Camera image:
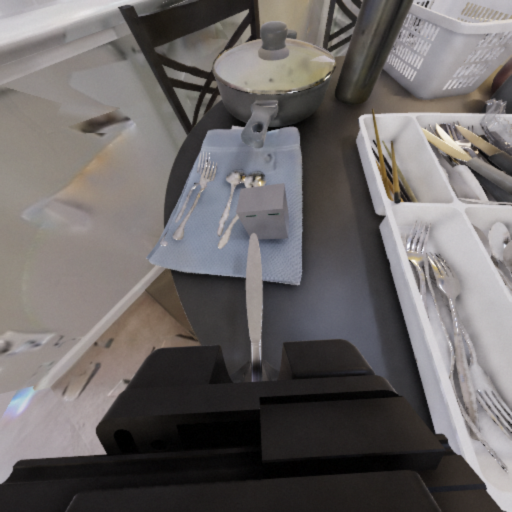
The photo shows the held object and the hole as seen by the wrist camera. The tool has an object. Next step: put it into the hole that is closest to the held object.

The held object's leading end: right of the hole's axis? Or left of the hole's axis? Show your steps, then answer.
Leading end at (253, 233), hole at (251, 216)
Gap along the axis ≈ 19.5 mm
Pushed straight in, it lands at (255, 219)
Its miss has a component of 4.9 px right
Scale that way ≈ 0.82 px/mm
Offset = 4.9 / 0.82 = 6.0 mm
Answer: right
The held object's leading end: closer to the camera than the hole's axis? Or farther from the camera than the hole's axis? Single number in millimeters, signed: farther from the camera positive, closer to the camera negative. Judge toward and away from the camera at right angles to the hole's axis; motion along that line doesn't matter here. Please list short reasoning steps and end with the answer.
Leading end at (253, 233), hole at (251, 216)
Gap along the axis ≈ 19.5 mm
Pushed straight in, it lands at (255, 219)
Its miss has a component of 3.0 px farther from the camera
Scale that way ≈ 0.51 px/mm
Offset = 3.0 / 0.51 = 5.9 mm
Answer: +5.9
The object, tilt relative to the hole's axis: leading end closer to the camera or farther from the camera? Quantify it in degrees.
0°
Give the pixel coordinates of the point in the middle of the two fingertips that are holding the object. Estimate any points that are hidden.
(256, 364)
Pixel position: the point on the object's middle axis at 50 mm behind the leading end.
(254, 273)
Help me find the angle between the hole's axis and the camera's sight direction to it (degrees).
53°
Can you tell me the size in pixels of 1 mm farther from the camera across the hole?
0.5
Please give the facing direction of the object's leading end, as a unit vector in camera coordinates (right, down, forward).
[-0.03, -0.92, 0.40]
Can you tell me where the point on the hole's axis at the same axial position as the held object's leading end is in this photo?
(248, 229)
